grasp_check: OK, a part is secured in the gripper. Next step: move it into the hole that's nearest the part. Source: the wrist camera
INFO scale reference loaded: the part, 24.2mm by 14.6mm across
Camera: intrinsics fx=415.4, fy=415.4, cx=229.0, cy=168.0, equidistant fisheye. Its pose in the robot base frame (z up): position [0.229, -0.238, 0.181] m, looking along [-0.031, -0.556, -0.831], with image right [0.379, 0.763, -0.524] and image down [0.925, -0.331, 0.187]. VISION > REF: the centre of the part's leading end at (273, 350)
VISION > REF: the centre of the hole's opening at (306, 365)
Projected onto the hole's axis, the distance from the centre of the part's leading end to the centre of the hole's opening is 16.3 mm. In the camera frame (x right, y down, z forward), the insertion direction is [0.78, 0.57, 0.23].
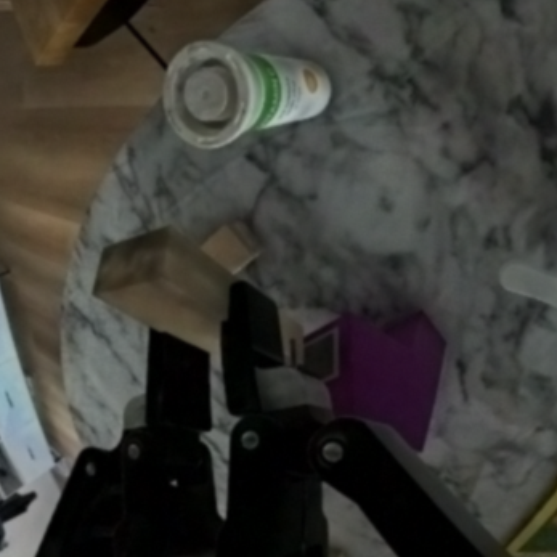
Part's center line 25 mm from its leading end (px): (237, 329)
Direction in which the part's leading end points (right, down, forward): [0.54, 0.59, 0.60]
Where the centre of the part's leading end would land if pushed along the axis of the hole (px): (305, 365)
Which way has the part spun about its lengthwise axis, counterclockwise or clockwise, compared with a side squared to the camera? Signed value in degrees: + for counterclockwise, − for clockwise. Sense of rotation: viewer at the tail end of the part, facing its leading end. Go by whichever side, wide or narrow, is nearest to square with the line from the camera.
34
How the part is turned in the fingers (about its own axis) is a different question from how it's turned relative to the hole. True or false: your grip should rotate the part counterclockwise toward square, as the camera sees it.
True
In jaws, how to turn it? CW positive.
-6°
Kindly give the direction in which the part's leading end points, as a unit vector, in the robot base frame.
[0.73, -0.11, -0.67]
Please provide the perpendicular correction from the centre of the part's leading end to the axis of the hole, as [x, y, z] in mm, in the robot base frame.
[-0.1, 0.7, 0.2]
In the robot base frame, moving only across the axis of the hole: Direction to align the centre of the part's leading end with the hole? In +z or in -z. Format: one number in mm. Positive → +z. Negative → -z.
0.2
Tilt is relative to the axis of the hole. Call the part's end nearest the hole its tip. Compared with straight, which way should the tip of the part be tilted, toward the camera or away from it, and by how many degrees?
Toward the camera, 25°
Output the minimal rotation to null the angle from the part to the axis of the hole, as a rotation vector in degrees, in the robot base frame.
[14, -11, 18]
